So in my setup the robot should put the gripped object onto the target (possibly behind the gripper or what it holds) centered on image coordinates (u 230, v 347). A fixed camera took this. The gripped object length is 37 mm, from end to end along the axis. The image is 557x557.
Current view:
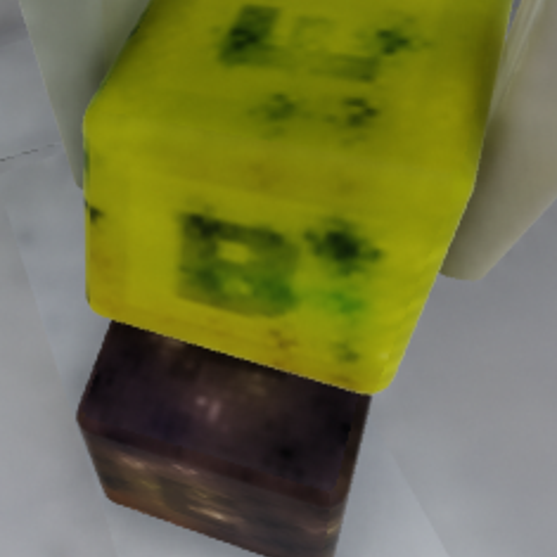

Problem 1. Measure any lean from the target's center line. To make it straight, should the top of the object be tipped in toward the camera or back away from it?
It should be tipped 8.6 degrees in toward the camera.

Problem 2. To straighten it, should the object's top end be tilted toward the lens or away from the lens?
Toward the lens, 8.6 degrees.

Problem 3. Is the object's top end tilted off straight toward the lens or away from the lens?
Away from the lens, 8.6 degrees.

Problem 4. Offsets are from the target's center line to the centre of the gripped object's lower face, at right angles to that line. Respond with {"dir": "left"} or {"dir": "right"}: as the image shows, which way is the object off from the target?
{"dir": "right"}

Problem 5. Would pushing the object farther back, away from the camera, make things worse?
Yes

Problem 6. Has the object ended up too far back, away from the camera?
Yes

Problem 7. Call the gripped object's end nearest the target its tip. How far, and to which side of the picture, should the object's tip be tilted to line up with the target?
6.8° to the right

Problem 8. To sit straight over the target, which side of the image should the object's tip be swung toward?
Right

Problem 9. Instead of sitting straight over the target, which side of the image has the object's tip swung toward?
Left
